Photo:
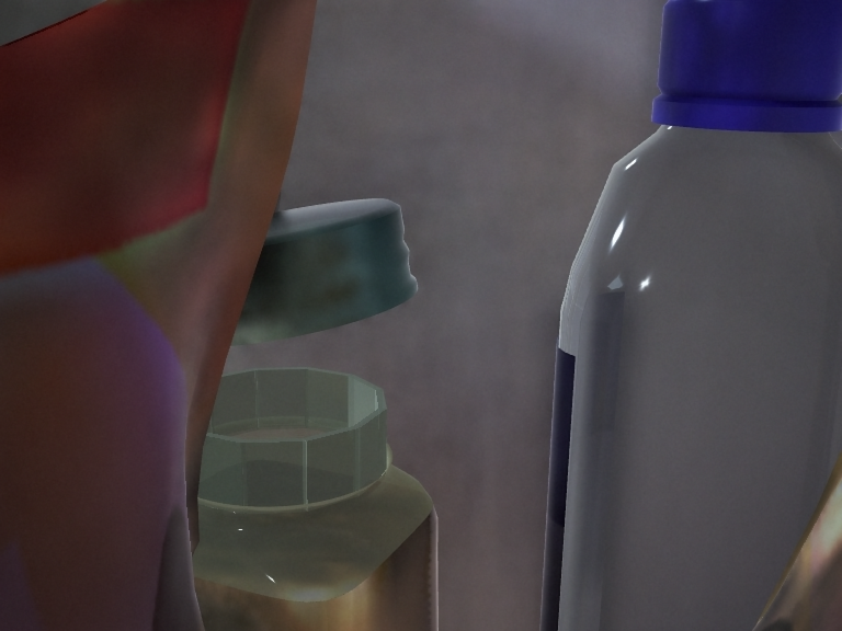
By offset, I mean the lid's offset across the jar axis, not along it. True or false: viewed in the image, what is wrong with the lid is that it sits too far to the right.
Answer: True
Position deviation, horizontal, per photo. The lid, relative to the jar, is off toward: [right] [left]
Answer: Right
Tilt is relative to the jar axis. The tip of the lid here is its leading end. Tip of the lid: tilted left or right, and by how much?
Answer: Right by 11°
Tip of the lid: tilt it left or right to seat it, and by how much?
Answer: Left by 11°
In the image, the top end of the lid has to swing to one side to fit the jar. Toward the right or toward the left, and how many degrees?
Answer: Toward the right, 11°
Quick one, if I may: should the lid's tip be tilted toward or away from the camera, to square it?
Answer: Away
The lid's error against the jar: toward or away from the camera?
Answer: Away
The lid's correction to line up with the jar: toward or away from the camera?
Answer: Toward
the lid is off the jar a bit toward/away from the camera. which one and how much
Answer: away, 5.8 mm
